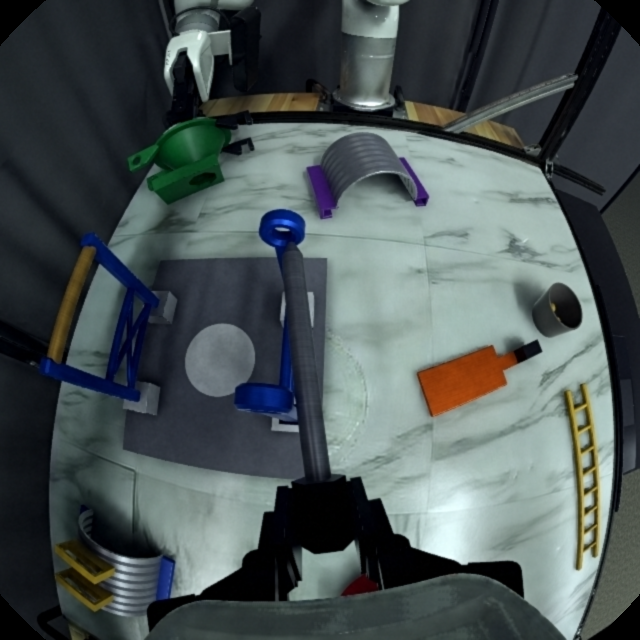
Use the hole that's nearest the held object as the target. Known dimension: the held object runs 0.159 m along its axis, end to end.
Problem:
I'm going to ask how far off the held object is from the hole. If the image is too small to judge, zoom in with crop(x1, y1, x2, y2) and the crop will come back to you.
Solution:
crop(220, 200, 330, 310)
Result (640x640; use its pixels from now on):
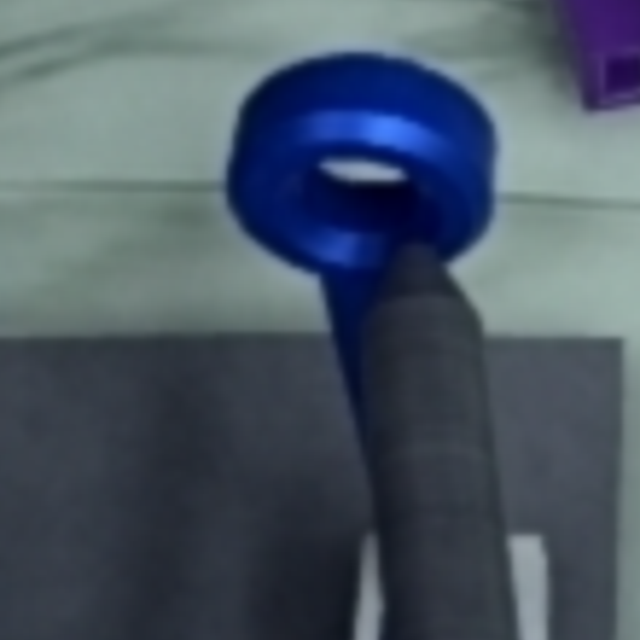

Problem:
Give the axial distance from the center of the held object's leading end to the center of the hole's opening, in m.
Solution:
0.0065 m

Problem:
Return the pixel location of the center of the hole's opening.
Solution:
(356,215)

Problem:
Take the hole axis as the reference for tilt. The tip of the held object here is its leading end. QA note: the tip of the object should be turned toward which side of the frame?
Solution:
Right

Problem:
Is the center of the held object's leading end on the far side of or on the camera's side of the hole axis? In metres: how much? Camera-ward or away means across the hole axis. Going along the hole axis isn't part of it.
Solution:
Camera's side, 0.0035 m

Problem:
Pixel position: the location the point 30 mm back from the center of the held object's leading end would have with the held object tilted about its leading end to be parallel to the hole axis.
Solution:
(385,517)

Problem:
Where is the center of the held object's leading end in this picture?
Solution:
(413,252)
